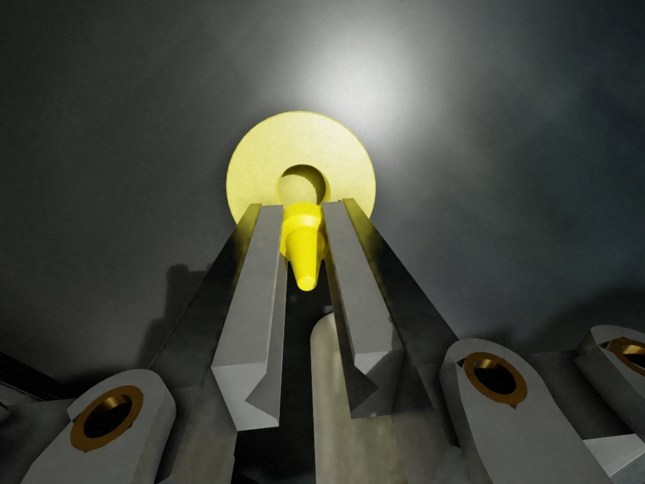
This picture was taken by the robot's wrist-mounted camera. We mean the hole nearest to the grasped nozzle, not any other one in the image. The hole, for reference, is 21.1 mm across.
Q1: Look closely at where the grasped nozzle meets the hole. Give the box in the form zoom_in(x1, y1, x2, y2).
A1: zoom_in(220, 120, 410, 310)
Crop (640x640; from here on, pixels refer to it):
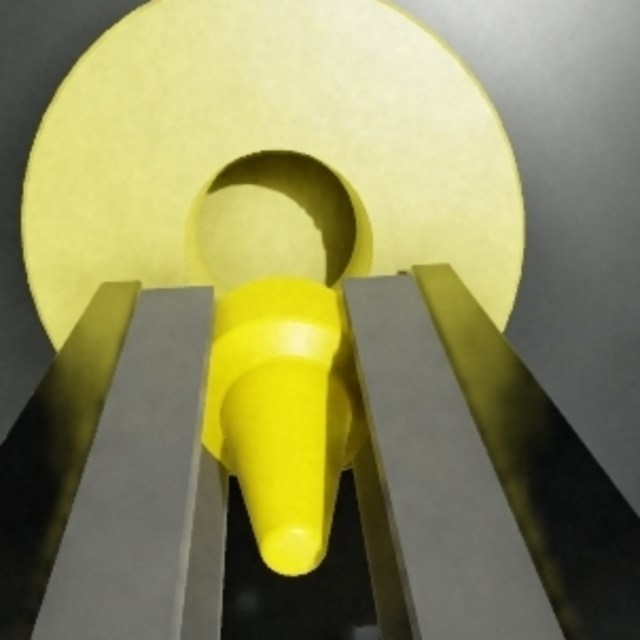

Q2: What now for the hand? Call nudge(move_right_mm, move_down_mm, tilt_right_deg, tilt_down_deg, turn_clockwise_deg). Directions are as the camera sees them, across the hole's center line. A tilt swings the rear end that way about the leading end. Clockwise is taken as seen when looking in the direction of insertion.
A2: nudge(-0.1, -11.8, 0, -13, 0)

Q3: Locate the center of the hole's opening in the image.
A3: (279, 248)

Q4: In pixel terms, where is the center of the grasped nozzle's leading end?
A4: (283, 357)

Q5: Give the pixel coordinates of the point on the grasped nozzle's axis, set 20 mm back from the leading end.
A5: (288, 455)

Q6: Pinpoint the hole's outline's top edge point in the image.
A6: (276, 149)

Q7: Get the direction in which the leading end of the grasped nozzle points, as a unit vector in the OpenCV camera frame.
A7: [-0.09, -0.51, 0.85]

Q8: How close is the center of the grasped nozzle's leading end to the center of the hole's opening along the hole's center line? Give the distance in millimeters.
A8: Hard to tell when looking along the axis: about 0 to 10 mm. A side view would help.

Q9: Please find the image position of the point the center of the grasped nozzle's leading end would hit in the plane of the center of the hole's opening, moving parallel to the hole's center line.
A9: (282, 352)

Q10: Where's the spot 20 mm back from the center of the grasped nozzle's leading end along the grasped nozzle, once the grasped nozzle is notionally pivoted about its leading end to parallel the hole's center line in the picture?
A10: (285, 410)
